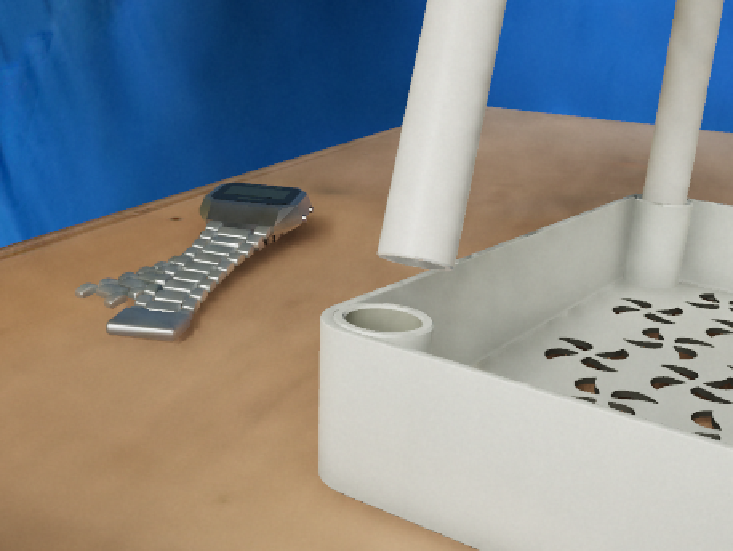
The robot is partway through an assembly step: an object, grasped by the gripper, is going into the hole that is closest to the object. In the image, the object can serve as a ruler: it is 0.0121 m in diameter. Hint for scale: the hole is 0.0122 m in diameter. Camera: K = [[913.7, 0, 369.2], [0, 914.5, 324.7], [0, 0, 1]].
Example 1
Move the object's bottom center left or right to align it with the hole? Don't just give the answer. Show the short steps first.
Bottom at (415, 263), hole at (383, 318)
Gap along the axis ≈ 9.7 mm
Pushed straight in, it lands at (409, 322)
Its miss has a component of 26.2 px right
Scale that way ≈ 6.3 px/mm
Offset = 26.2 / 6.3 = 4.2 mm
So: left
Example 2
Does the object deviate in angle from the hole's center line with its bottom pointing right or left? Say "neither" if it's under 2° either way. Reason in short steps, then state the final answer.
Bottom at (415, 263)
30 mm back along its center line: (452, 74)
If it were straight, that would be at (433, 62)
The difference has a component of 21.6 px right
At about 6.68 px/mm, that's 21.6 / 6.68 = 3.2 mm
Its tail end leans asin(3.2 / 30) = 6° that way, so its bottom points left
So: left
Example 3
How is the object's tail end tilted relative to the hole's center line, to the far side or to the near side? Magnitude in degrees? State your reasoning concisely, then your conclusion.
If it were straight, the object would be seen about 75° from end-on
It's seen about 96° from end-on
Its tail end leans 96 - 75 = 21° to the far side, so its bottom points to the near side
So: far side, 21°
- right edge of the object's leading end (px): (454, 270)
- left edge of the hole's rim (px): (344, 314)
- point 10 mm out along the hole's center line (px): (388, 257)
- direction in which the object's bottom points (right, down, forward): [-0.19, 0.98, -0.04]
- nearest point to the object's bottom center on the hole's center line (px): (388, 259)
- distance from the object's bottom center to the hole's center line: 4.2 mm
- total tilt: 22°
